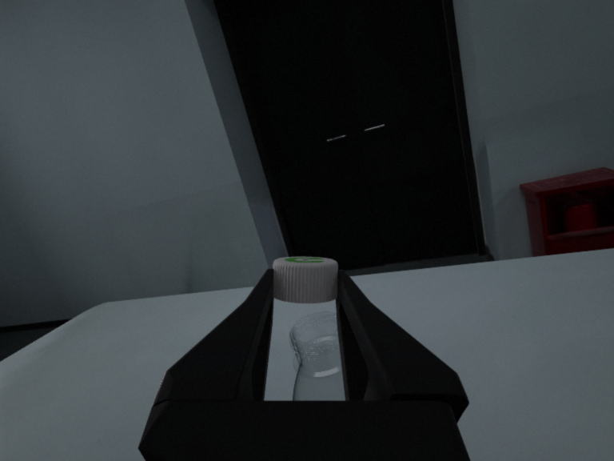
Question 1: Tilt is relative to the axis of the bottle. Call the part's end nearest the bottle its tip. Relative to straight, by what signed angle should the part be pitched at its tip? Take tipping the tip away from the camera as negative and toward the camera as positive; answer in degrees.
-11°
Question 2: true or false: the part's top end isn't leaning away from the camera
false
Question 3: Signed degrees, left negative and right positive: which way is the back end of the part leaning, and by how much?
+17°
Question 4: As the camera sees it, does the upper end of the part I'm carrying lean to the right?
Yes
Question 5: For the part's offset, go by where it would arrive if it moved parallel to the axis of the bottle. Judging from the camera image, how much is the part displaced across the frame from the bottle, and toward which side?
1.0 mm toward the left
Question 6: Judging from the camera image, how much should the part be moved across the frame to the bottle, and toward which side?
1.0 mm toward the right
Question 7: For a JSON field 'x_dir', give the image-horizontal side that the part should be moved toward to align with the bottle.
right
